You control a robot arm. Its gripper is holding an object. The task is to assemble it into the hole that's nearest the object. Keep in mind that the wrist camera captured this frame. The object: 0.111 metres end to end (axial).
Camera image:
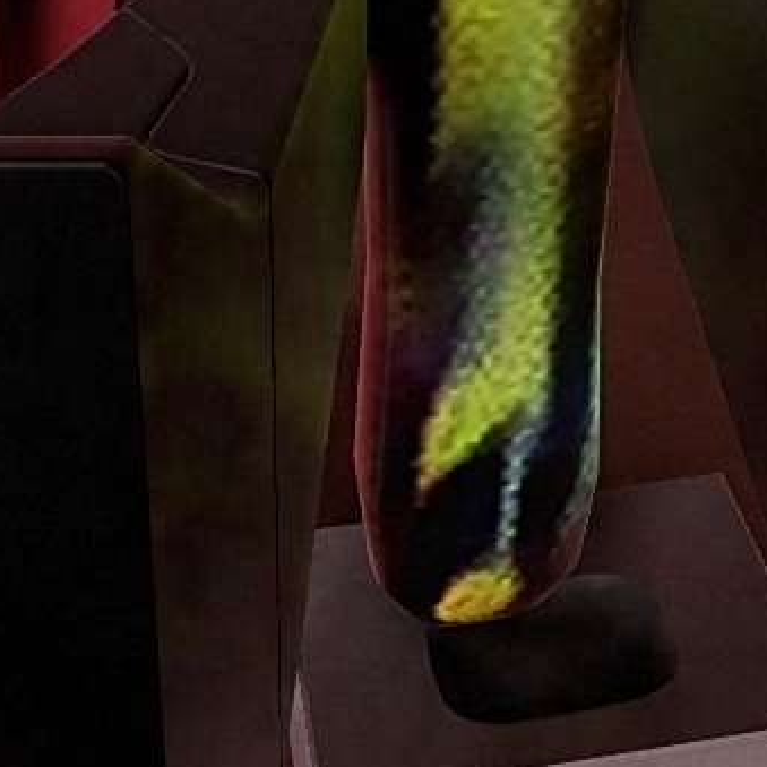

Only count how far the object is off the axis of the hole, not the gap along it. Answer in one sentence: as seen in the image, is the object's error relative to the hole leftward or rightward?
Its error is leftward.

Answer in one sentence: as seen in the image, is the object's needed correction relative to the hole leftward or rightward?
Its needed correction is rightward.

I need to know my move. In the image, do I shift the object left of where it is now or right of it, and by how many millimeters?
Right of it, 7 mm

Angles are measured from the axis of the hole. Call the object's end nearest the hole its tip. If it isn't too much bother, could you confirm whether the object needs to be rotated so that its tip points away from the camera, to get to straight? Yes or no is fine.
Yes

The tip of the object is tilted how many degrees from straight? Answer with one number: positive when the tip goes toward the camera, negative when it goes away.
+4°

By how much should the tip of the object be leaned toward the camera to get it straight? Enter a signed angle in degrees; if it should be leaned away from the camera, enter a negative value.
-4°
